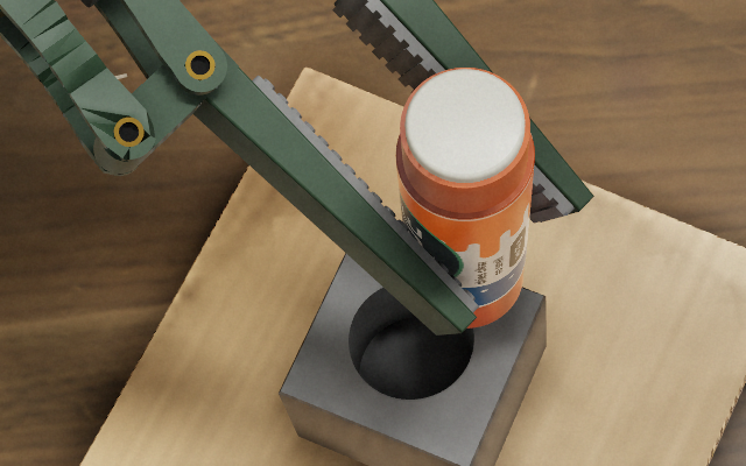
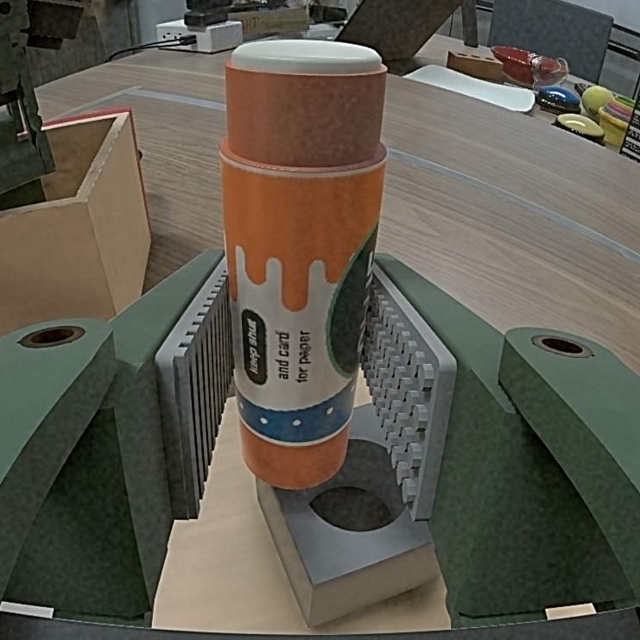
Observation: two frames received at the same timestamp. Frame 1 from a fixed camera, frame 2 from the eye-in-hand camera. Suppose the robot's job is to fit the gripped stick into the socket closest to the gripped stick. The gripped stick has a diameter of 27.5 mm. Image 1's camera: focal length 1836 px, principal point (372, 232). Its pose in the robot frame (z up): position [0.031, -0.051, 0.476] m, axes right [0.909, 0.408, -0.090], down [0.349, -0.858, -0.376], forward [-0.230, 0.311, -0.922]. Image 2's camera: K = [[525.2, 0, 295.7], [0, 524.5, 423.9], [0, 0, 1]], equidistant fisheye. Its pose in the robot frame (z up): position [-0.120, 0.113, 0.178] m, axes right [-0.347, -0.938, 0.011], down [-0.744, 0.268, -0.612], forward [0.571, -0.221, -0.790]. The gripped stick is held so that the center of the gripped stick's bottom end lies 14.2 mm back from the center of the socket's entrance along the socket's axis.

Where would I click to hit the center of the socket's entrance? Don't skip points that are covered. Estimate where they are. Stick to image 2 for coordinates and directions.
(357, 482)
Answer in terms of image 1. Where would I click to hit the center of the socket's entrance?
(411, 339)
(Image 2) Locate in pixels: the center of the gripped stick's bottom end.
(293, 446)
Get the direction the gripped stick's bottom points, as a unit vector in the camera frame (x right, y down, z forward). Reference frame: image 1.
[0.05, 0.32, 0.94]
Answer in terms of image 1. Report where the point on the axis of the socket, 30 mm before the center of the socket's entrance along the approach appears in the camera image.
(401, 296)
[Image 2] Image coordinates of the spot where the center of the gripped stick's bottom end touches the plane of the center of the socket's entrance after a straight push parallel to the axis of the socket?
(293, 475)
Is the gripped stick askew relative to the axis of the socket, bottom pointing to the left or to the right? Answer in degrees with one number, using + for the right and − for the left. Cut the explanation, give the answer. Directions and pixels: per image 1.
-2
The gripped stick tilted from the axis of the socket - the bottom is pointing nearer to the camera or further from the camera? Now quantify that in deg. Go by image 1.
4° further
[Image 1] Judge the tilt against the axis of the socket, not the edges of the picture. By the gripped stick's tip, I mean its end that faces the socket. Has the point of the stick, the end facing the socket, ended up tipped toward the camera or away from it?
Away from it
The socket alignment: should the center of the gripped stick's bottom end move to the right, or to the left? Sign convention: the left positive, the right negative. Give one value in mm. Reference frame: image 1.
15.7
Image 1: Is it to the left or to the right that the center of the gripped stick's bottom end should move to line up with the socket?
Left
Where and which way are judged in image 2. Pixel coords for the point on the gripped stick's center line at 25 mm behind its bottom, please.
(295, 376)
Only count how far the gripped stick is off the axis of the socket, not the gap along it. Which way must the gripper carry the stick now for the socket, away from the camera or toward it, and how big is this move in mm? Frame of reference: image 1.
Toward the camera, 9.1 mm.
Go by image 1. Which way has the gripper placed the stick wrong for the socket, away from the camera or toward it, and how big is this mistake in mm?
Away from the camera, 9.1 mm.
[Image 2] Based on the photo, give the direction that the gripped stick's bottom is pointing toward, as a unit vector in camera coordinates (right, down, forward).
[-0.02, 0.66, 0.75]
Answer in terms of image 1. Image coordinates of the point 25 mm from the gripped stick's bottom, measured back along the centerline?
(465, 240)
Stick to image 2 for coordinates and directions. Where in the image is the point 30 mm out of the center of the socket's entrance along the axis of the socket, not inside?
(370, 416)
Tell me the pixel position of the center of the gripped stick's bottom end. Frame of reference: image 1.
(466, 273)
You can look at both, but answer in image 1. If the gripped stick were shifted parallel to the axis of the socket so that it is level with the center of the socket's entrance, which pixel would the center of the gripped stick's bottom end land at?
(468, 294)
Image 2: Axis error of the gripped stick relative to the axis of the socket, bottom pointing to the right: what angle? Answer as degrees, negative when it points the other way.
0
